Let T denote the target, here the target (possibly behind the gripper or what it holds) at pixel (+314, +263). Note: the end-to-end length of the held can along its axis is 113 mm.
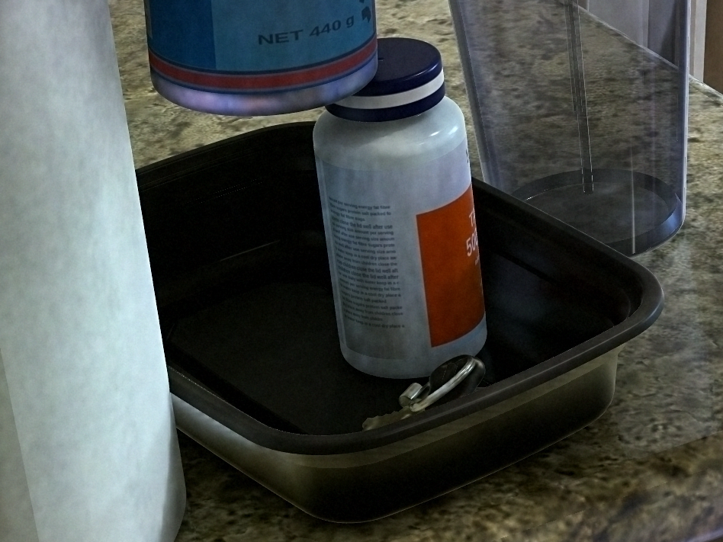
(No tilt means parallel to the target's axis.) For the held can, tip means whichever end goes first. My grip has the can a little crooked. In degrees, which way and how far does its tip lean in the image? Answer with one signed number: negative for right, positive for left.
4°
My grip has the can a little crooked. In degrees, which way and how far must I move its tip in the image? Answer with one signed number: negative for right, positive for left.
-4°
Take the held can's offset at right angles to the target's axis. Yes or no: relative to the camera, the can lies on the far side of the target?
No
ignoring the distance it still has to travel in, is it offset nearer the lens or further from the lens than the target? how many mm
nearer the lens, 4.3 mm
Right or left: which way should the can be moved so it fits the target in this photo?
right
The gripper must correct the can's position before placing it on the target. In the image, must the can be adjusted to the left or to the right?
To the right
